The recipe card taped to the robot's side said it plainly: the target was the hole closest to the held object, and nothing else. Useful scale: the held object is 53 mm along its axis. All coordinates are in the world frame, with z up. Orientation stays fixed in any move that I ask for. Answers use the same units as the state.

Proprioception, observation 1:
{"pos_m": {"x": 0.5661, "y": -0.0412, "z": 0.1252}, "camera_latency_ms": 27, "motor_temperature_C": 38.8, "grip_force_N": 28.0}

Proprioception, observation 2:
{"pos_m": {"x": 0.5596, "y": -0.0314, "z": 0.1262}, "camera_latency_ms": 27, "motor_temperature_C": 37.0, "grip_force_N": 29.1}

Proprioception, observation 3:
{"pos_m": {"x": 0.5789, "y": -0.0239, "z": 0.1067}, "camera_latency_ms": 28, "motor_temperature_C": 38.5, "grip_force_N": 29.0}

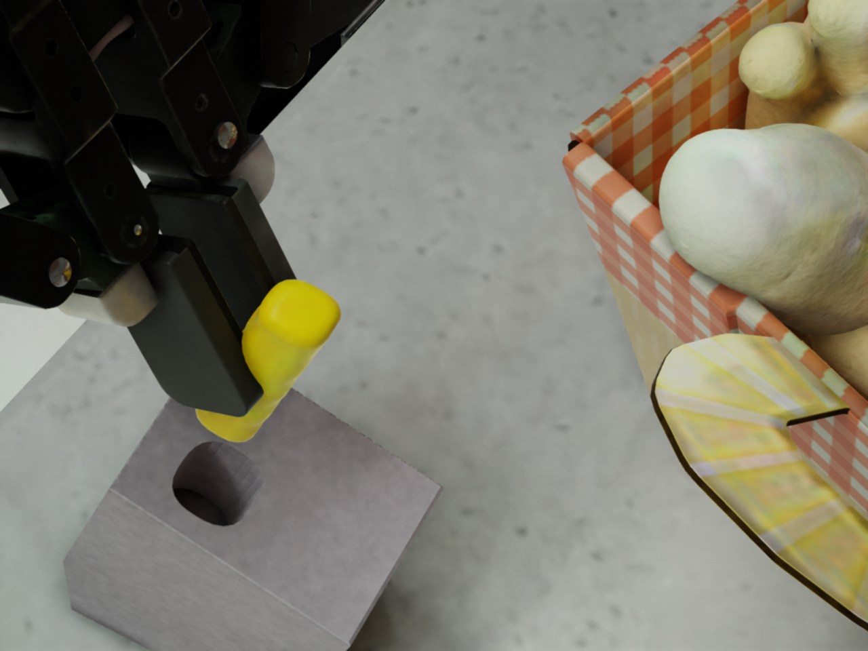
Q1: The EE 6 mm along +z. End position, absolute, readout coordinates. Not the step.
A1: {"x": 0.5789, "y": -0.0239, "z": 0.1127}
